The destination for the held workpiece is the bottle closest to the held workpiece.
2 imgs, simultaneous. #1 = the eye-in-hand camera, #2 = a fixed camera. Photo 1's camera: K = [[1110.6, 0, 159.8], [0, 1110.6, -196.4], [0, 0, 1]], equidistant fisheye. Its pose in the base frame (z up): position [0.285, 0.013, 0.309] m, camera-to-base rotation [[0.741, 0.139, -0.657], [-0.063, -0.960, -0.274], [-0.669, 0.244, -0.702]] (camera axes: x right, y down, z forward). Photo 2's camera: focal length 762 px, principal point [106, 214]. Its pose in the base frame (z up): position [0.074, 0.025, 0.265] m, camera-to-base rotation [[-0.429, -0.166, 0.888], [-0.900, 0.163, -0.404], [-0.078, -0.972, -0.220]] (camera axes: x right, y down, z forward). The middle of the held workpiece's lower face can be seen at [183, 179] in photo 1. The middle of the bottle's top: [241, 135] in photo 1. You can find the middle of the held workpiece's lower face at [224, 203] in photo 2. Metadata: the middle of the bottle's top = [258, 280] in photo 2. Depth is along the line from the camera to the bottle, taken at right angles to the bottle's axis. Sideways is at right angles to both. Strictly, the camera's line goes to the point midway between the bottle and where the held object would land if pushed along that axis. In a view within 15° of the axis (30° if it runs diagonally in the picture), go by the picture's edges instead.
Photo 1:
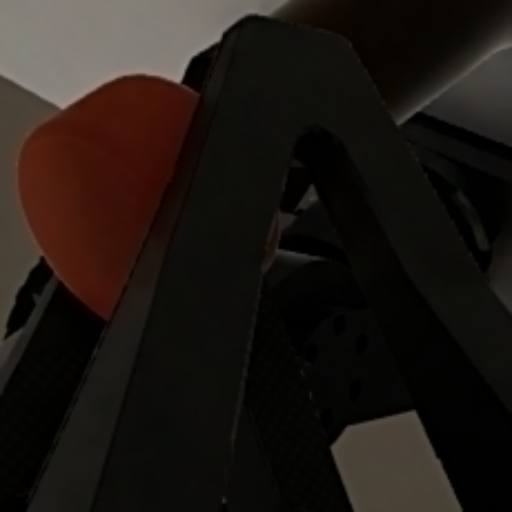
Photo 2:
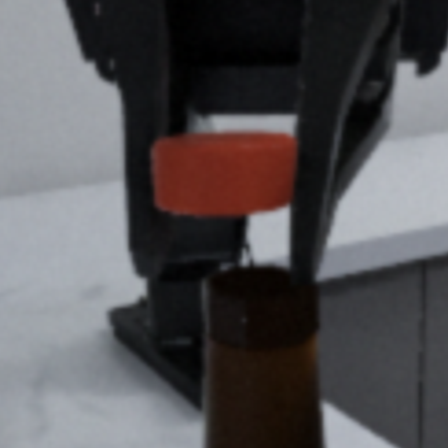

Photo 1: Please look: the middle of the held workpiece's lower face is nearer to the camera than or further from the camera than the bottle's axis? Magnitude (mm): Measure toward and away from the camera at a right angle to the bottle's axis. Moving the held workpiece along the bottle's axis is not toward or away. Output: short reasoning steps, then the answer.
Photo 1: leading end at [183, 179], bottle at [241, 135]
Photo 2: leading end at [224, 203], bottle at [258, 280]
Let g be the gap along the axis, d the offset away from photo 1's camera, and s the offset downward in photo 1
s ≈ 0.2 mm
In photo 1 it looks 8.8 mm out along the axis: 0.76 g + 0.65 d = 8.8
In photo 2 it looks -6.7 mm across the axis (right is positive): 0.99 d + 0.14 s = -6.7
Solving: g = 17.4 mm, d = -6.8 mm
Final answer: 6.8 mm nearer
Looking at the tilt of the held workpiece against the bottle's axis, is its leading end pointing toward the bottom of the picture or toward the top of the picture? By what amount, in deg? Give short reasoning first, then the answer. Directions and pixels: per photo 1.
Leading end at [183, 179]
10 mm back along its center line: [127, 221]
If it were straight, that would be at [125, 219]
The difference has a component of 2.8 px toward the bottom of the picture
At about 8.63 px/mm, that's 2.8 / 8.63 = 0.3 mm
Its back end leans asin(0.3 / 10) = 2° that way, so its leading end points toward the top of the picture
Final answer: 2° up
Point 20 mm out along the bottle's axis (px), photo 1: [140, 206]
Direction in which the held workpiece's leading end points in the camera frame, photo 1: [0.66, -0.28, 0.70]
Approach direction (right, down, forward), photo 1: [0.67, -0.24, 0.70]
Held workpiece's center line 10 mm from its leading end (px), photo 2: [223, 156]
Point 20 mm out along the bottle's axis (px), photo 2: [255, 190]
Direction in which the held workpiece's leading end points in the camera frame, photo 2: [0.06, 0.98, 0.19]
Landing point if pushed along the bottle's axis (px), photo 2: [227, 279]
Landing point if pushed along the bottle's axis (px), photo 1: [269, 117]
